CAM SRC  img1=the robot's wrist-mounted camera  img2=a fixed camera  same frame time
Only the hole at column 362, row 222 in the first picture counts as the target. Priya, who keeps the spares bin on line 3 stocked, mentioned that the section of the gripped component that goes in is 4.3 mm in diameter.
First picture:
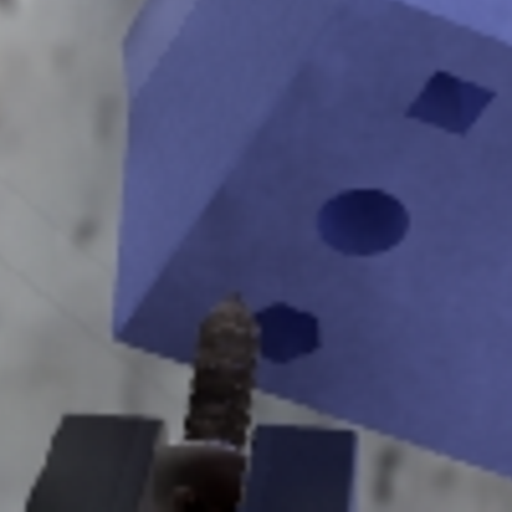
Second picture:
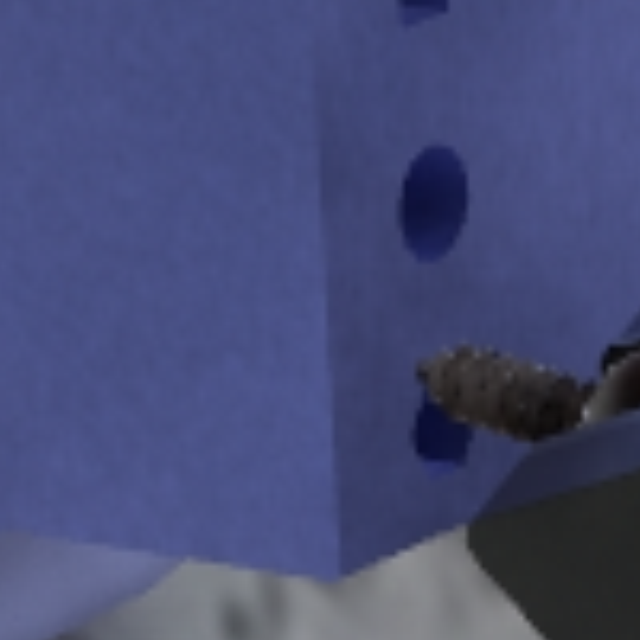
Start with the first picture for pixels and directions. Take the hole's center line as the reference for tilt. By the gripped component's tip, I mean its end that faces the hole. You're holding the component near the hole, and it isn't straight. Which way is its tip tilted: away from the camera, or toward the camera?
toward

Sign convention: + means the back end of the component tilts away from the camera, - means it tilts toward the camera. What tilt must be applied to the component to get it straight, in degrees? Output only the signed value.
-4.4

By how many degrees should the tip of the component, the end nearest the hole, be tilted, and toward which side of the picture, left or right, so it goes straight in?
6.3° to the left

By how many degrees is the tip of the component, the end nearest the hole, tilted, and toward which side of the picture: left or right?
6.3° to the right

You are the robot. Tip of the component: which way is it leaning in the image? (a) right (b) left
a

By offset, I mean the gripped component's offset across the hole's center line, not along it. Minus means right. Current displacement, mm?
9 mm

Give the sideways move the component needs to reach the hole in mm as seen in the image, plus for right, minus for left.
+9 mm

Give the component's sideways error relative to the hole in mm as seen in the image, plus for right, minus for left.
-9 mm

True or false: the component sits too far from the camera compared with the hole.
True

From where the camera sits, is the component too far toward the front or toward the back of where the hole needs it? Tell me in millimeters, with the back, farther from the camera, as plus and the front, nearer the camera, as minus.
+4 mm

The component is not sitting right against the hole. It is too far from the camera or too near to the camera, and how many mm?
Too far from the camera, by 4 mm.
